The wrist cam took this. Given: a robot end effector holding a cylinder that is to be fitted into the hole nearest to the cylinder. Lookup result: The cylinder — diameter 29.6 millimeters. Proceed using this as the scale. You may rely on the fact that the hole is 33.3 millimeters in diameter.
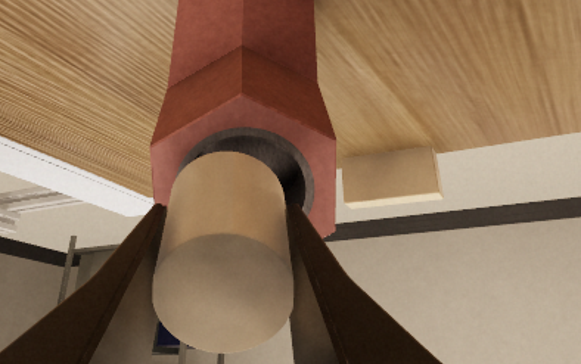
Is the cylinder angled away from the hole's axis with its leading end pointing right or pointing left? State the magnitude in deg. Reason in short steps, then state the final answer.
Leading end at [227, 201]
30 mm back along its center line: [223, 294]
If it were straight, that would be at [224, 293]
The difference has a component of 1.3 px left
At about 4.96 px/mm, that's 1.3 / 4.96 = 0.3 mm
Its rear end leans asin(0.3 / 30) = 1° that way, so its leading end points right
So: right, 1°
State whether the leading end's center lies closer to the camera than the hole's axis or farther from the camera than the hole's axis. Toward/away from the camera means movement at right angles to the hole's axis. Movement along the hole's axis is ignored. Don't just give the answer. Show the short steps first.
Leading end at [227, 201], hole at [245, 191]
Gap along the axis ≈ 7.2 mm
Pushed straight in, it lands at [228, 185]
Its miss has a component of 6.2 px closer to the camera
Scale that way ≈ 3.3 px/mm
Offset = 6.2 / 3.3 = 1.9 mm
So: closer
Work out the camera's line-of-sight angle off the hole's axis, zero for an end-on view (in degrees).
34°
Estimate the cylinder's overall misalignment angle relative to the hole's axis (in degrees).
1°
